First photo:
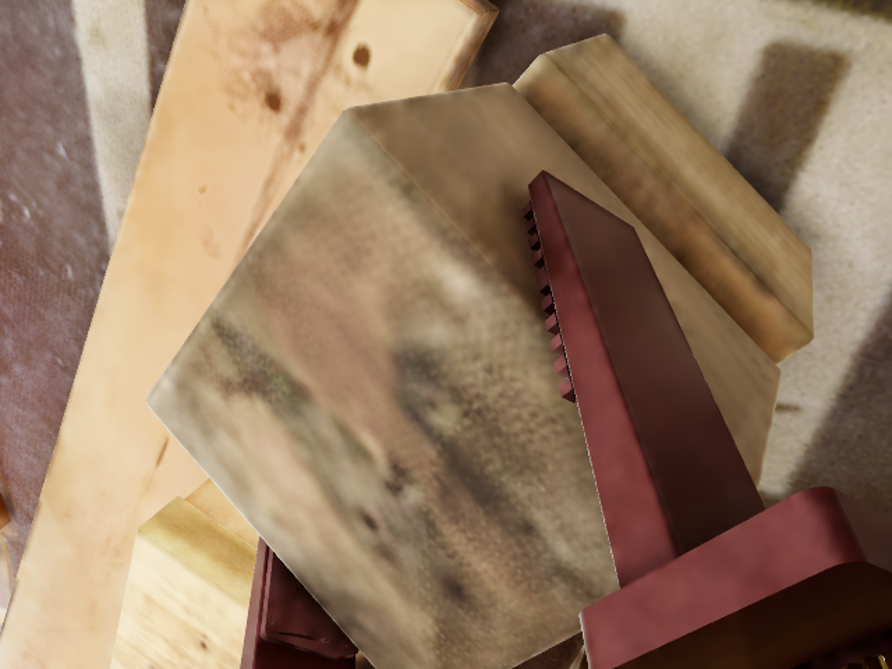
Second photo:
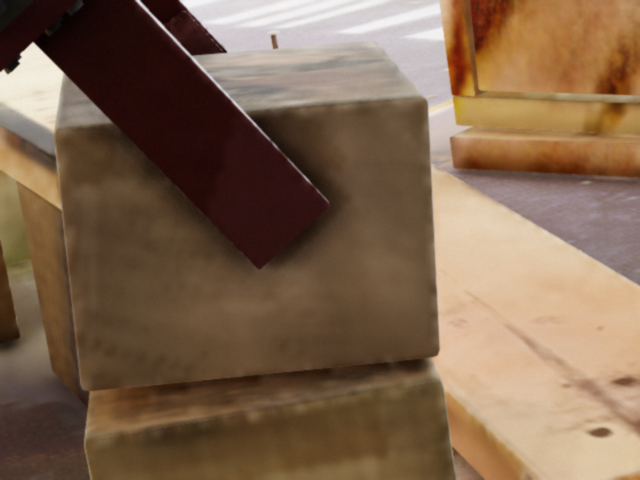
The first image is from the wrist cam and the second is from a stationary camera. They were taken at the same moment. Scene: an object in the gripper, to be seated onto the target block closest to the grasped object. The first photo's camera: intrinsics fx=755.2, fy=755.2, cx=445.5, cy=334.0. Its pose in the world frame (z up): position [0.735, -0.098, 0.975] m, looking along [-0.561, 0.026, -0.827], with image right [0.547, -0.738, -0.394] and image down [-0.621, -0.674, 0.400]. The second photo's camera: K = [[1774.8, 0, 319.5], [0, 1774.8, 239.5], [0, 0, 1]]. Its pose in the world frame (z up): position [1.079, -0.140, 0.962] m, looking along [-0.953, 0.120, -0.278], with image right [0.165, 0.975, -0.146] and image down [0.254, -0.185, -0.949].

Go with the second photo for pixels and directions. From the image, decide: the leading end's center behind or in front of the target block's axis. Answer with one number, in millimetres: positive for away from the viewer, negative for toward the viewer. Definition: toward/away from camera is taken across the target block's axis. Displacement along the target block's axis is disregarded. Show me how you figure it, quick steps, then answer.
The second photo: leading end at (250, 322), target block at (254, 350)
The first photo: leading end at (521, 335), target block at (545, 311)
Let g be the gap along the axis, d the offset away from the second photo's camera, and s the offset to the right in the second photo
s ≈ 0.1 mm
In the second photo it looks 7.2 mm out along the axis: 0.94 g + 0.33 d = 7.2
In the first photo it looks 8.1 mm out along the axis: 0.47 g + 0.87 d - 0.16 s = 8.1
Solving: g = 5.4 mm, d = 6.4 mm
=> 6.4
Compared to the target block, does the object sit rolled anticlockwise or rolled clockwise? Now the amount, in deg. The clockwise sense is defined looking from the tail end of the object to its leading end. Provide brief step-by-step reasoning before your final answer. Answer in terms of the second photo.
Across its leading end, its midline runs from (84, 338) to (413, 307)
Matched to the target block, that would run from (84, 337) to (414, 308)
So it's rolled about 1° anticlockwise
=> 1 degree anticlockwise
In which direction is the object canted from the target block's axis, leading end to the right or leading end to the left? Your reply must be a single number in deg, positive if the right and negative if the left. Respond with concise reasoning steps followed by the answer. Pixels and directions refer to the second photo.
Leading end at (250, 322)
50 mm back along its center line: (235, 135)
If it were straight, that would be at (219, 136)
The difference has a component of 16.4 px to the right
At about 3.97 px/mm, that's 16.4 / 3.97 = 4.1 mm
Its tail end leans asin(4.1 / 50) = 5° that way, so its leading end points to the left
=> -5
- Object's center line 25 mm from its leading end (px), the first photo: (478, 374)
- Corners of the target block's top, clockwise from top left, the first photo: (541, 49), (818, 341), (549, 512), (333, 288)
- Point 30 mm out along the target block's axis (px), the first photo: (505, 364)
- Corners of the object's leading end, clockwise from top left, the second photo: (86, 291), (390, 263), (441, 358), (81, 394)
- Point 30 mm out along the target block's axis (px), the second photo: (236, 239)
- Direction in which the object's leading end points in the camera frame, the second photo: [0.06, 0.96, 0.28]
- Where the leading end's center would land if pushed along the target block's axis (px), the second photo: (253, 342)
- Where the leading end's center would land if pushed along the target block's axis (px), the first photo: (528, 326)
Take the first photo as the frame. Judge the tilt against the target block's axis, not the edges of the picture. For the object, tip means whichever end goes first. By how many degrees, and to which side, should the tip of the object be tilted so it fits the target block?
3° to the left
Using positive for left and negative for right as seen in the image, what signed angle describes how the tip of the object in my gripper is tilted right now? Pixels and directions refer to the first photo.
-3°
